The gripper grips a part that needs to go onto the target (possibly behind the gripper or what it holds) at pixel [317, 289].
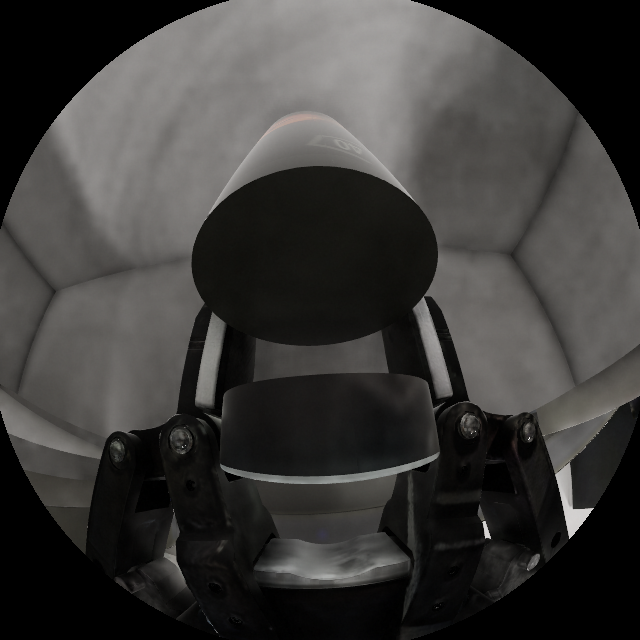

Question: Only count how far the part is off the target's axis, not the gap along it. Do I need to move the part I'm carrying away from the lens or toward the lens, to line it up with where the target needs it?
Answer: I need to move it toward the lens.
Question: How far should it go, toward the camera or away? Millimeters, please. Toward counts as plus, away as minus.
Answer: +18 mm
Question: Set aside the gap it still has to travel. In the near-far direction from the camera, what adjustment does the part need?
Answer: Move it nearer the camera.
